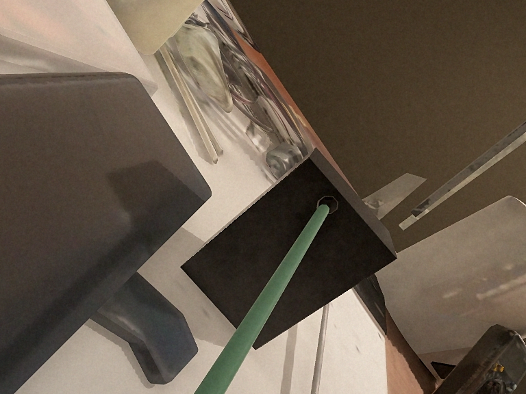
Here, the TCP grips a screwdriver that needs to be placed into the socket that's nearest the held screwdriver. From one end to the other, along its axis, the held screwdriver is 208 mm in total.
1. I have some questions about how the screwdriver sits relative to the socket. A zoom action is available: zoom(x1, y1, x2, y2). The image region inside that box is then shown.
zoom(280, 160, 380, 260)
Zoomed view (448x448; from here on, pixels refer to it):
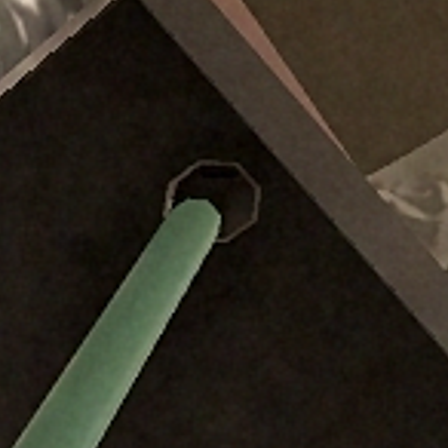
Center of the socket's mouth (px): (212, 203)
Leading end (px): (194, 222)
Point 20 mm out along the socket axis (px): (198, 269)
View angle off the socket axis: 17 degrees
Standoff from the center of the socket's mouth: 3.6 mm
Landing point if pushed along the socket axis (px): (196, 211)
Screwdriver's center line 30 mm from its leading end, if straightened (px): (167, 335)
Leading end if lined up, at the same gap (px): (209, 213)
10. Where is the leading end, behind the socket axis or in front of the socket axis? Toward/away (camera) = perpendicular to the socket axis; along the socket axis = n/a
Behind
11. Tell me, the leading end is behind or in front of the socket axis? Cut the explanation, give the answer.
Behind
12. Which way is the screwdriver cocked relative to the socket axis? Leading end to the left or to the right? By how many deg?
Right, 8 degrees
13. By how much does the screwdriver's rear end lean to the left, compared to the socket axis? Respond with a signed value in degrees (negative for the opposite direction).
8
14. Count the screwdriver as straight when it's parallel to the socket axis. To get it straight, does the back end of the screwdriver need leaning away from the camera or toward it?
Toward the camera
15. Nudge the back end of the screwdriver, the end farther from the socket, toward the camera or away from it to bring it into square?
Toward the camera
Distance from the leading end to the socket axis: 1.7 mm
